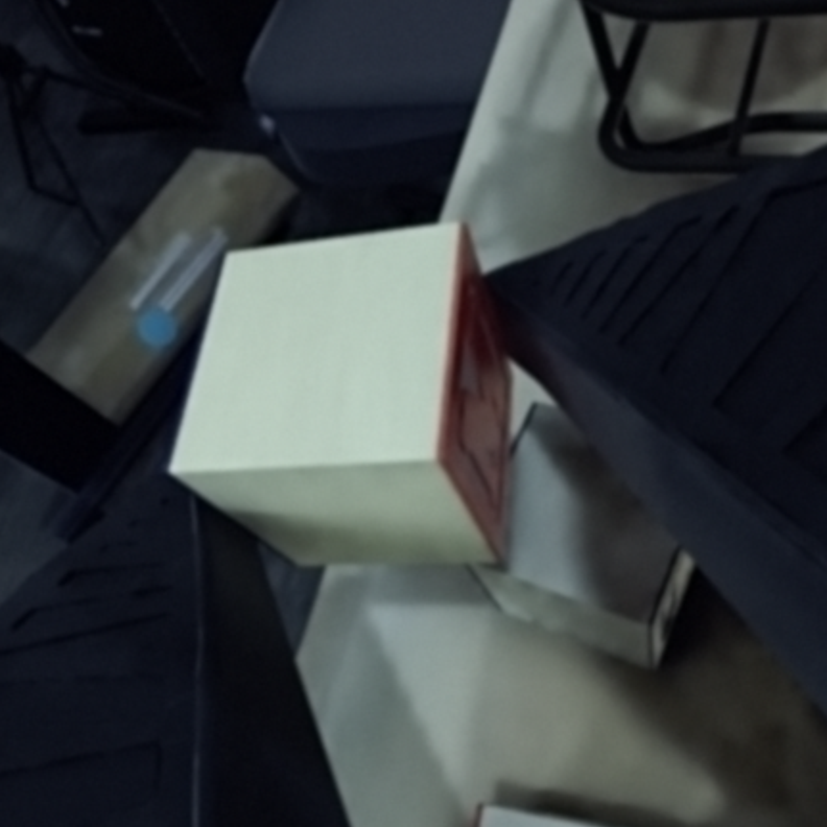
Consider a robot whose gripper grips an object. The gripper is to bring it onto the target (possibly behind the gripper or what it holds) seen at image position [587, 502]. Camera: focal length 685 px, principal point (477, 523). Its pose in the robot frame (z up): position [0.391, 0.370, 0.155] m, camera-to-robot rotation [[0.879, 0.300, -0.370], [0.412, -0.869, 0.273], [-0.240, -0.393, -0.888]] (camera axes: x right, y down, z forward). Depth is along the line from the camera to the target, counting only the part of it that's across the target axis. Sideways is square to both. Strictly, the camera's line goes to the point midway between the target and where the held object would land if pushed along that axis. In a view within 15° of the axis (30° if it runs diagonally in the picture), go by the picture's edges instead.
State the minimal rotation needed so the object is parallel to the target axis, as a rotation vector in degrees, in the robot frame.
[0, -1, 0]
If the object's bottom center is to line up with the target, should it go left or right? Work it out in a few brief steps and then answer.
Bottom at (406, 468), target at (587, 502)
Gap along the axis ≈ 11.8 mm
Pushed straight on, it lands at (431, 503)
Its miss has a component of 141.0 px left
Scale that way ≈ 6.52 px/mm
Offset = 141.0 / 6.52 = 21.6 mm
Answer: right
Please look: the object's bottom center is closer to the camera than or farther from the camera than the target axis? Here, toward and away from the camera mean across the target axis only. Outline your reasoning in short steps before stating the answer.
Bottom at (406, 468), target at (587, 502)
Gap along the axis ≈ 11.8 mm
Pushed straight on, it lands at (431, 503)
Its miss has a component of 67.2 px farther from the camera
Scale that way ≈ 5.76 px/mm
Offset = 67.2 / 5.76 = 11.7 mm
Answer: farther
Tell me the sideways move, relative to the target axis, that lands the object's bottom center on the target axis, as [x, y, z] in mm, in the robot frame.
[23.3, 7.9, 0.0]
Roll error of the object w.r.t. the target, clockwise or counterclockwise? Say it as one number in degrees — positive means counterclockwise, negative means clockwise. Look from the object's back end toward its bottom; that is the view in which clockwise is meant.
21
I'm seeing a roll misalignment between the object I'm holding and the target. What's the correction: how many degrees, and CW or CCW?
21° CW
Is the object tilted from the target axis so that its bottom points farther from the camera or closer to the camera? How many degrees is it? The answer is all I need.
farther, 1°
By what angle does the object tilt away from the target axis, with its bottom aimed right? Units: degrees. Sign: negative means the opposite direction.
-1
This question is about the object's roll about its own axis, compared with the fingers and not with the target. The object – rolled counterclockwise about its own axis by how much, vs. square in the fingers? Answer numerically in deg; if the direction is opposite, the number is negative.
-33
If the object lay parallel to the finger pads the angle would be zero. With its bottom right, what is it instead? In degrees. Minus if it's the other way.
0
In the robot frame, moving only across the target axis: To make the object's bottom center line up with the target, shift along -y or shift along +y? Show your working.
Move right ≈ 21.6 mm, along [0.68, 0.73, 0.00]
Move farther from the camera ≈ -11.7 mm, along [-0.73, 0.68, 0.00]
y: 21.6 × 0.73 + -11.7 × 0.68 = 7.8 mm
Answer: +y
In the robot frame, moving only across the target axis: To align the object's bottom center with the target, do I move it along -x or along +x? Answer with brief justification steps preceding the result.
Move right ≈ 21.6 mm, along [0.68, 0.73, 0.00]
Move farther from the camera ≈ -11.7 mm, along [-0.73, 0.68, 0.00]
x: 21.6 × 0.68 + -11.7 × -0.73 = 23.2 mm
Answer: +x
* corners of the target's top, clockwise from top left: (533, 398), (721, 446), (652, 629), (457, 557)
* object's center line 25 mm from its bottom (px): (334, 365)
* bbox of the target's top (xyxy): [457, 398, 721, 629]
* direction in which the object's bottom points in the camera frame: [0.22, 0.39, 0.90]
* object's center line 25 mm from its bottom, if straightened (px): (331, 364)
